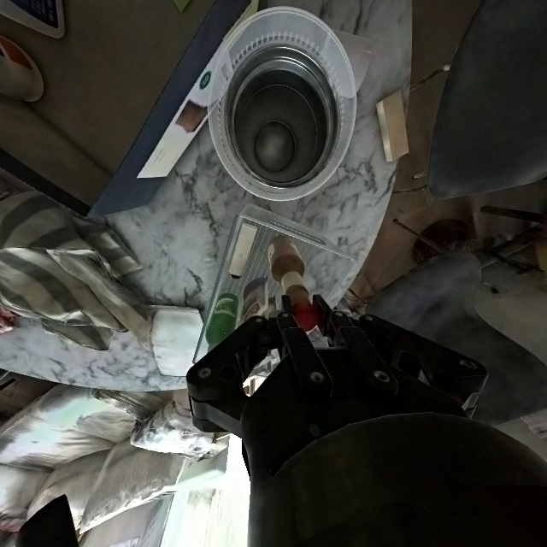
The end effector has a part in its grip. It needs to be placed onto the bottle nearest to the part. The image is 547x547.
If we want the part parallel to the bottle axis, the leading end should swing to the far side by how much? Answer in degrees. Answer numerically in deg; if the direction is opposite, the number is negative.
-2

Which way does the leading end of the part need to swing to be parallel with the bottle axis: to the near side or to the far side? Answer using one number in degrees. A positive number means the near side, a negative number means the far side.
2

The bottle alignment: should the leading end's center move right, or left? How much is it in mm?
Right, 0.4 mm

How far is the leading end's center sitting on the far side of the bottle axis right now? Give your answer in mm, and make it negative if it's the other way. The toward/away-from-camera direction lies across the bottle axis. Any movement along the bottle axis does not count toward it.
-6.8

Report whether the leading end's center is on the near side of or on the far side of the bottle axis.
Near side

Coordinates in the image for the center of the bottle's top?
[300, 307]

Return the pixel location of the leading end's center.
[301, 312]

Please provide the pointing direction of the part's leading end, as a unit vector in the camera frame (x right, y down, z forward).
[-0.02, -0.45, 0.89]

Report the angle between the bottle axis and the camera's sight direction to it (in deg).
41°

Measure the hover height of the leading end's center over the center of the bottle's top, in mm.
14.5 mm

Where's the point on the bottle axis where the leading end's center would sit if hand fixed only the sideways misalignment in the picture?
[303, 317]

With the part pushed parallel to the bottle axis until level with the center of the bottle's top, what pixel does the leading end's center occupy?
[298, 302]

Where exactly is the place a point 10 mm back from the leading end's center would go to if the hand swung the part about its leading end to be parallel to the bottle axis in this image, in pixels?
[303, 320]
